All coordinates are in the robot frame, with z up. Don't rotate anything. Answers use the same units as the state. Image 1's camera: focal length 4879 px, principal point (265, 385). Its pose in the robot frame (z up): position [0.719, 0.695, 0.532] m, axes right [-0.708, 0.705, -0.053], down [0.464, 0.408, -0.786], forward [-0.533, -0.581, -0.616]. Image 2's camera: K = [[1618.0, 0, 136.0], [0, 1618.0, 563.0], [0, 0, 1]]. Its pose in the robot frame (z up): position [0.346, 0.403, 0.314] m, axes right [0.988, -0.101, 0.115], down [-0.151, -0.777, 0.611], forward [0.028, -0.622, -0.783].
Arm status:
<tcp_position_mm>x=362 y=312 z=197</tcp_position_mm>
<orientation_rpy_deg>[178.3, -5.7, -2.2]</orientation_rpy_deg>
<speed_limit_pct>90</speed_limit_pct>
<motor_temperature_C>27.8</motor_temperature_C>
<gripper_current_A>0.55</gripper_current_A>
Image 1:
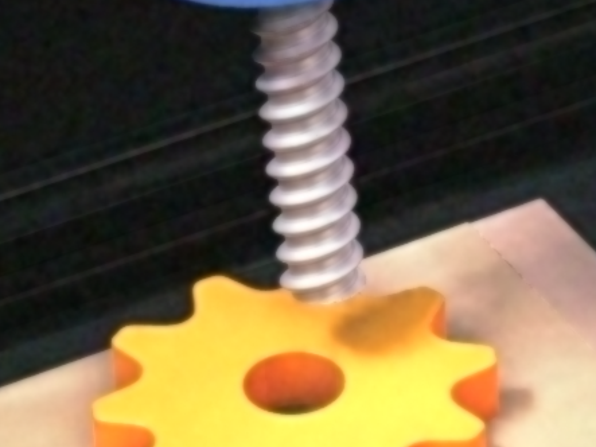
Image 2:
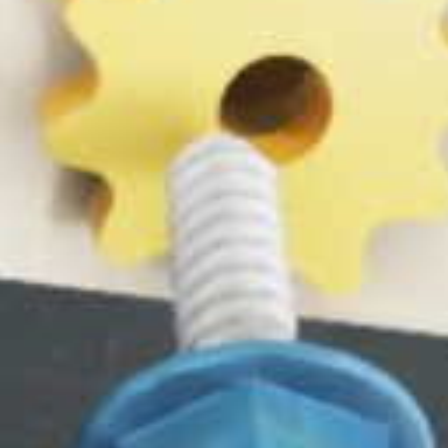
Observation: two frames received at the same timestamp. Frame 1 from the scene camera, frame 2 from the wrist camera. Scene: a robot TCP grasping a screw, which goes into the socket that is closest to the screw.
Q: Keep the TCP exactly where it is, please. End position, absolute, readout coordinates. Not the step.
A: x=362 y=312 z=197
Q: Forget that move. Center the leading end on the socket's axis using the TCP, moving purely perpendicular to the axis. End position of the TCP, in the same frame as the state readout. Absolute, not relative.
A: x=371 y=314 z=197
